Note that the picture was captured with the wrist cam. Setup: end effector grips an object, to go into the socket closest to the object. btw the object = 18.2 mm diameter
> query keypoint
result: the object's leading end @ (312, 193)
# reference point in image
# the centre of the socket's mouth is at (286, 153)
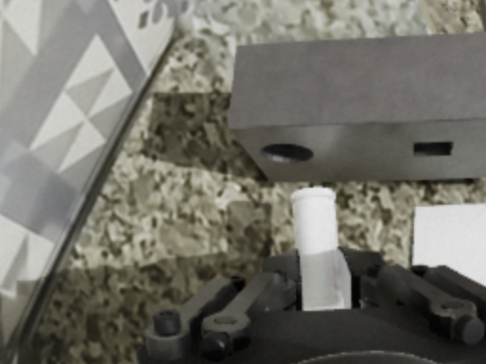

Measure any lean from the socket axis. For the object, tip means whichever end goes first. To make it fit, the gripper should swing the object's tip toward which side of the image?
Right
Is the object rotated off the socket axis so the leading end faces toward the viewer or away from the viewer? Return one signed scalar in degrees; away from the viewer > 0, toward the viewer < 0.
2
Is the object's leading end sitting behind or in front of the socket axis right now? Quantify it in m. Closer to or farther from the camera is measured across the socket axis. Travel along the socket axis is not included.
Can't tell exactly from this view: somewhere between 0.0040 m in front and 0.0070 m behind. I'd look again from closer, or from another side.
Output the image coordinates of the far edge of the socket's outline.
(286, 162)
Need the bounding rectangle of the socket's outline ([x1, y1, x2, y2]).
[259, 143, 314, 162]
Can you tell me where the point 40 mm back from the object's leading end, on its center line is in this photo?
(319, 288)
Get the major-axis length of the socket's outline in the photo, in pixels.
54 px
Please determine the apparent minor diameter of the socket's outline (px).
18 px
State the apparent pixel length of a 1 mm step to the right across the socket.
2.4
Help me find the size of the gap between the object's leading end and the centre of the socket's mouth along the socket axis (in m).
0.0164 m
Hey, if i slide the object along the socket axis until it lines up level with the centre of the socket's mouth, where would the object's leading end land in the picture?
(314, 156)
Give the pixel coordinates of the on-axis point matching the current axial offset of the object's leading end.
(284, 190)
